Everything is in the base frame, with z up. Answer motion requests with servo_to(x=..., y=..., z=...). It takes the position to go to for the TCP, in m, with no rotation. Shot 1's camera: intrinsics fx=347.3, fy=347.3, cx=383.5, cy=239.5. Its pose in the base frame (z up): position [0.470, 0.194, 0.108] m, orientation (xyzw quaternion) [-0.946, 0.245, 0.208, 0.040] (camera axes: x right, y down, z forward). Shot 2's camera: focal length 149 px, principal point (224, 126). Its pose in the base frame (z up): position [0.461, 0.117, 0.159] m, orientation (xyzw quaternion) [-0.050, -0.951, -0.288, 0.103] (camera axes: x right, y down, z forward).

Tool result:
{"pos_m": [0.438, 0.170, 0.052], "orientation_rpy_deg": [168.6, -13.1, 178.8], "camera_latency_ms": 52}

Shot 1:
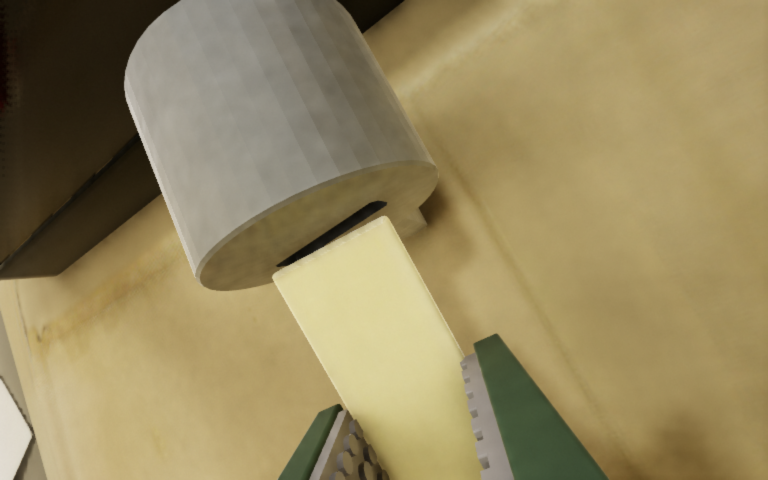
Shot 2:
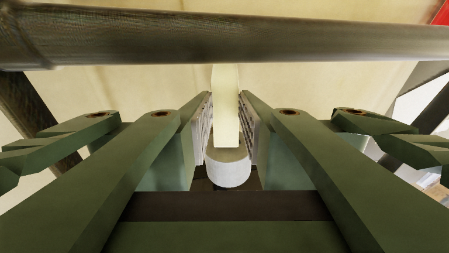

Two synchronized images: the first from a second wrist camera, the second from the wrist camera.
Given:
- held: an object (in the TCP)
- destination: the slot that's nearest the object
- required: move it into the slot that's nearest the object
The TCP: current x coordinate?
0.438

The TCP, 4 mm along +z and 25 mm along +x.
servo_to(x=0.463, y=0.170, z=0.056)

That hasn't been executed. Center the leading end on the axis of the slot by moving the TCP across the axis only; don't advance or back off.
servo_to(x=0.435, y=0.170, z=0.044)

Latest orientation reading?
[168.6, -13.1, 178.8]
